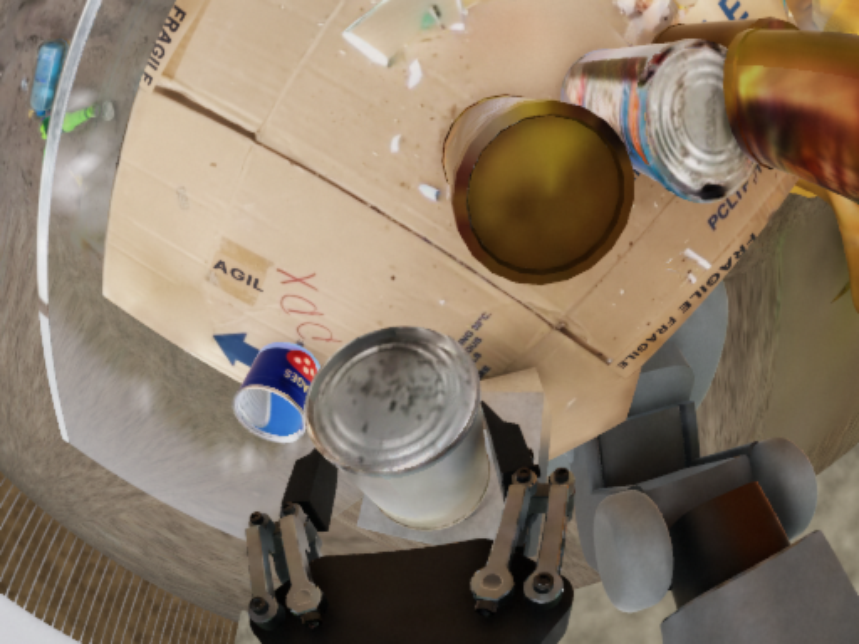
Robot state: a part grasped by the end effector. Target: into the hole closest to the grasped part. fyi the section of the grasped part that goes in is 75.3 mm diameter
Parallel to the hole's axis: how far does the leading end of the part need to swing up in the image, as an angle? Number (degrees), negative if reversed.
+14

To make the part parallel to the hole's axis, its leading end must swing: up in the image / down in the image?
Up

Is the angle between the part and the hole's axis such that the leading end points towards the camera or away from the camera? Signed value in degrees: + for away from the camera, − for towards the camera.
+7

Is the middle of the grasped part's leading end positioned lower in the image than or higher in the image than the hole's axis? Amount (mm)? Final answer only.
Lower, 7 mm

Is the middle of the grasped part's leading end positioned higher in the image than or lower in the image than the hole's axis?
Lower
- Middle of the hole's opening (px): [446, 470]
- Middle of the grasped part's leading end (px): [429, 473]
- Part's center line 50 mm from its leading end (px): [413, 439]
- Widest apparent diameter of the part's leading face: 121 px
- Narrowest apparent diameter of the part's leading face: 107 px
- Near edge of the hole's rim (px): [495, 494]
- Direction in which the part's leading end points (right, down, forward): [0.16, 0.68, 0.71]
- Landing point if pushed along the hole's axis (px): [445, 481]
